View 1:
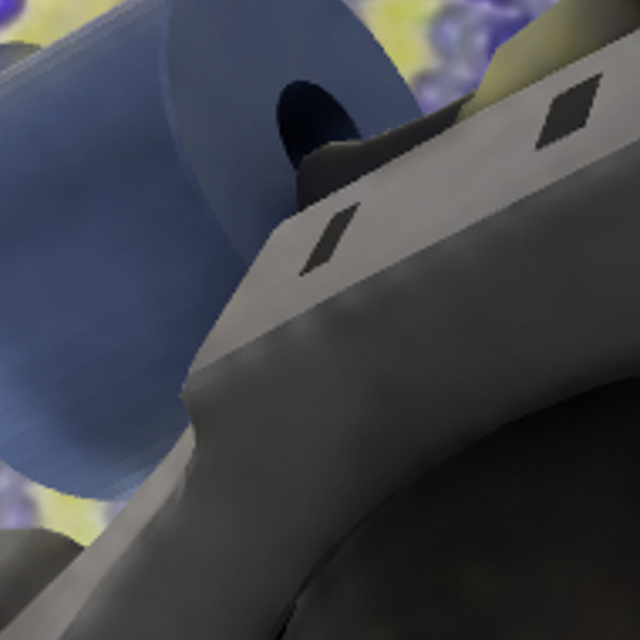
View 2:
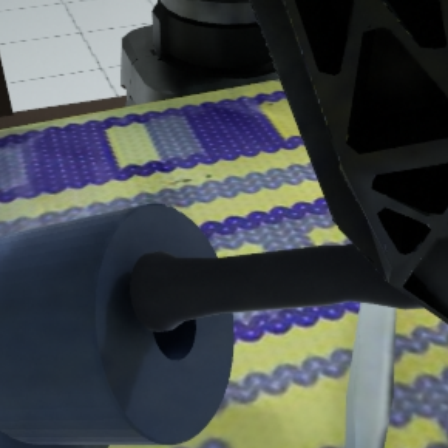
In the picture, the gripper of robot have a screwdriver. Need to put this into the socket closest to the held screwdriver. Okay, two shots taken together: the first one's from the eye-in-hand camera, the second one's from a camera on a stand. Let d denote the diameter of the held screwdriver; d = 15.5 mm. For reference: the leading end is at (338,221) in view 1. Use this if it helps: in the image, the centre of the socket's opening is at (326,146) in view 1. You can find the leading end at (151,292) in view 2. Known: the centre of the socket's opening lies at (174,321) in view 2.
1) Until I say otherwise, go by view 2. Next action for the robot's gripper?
Move the screwdriver 6.6 mm down in the image and 11.1 mm farther from the camera. Then guide it straight in.
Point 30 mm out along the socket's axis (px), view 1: (546,25)
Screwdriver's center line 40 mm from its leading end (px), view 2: (345,273)
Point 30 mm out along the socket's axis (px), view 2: (303,308)
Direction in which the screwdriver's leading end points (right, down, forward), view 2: [-0.88, 0.09, 0.47]
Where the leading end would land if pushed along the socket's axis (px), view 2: (139,293)
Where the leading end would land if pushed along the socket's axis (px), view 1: (316,233)
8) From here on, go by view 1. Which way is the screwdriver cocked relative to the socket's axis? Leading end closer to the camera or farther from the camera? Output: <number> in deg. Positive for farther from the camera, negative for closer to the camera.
-2
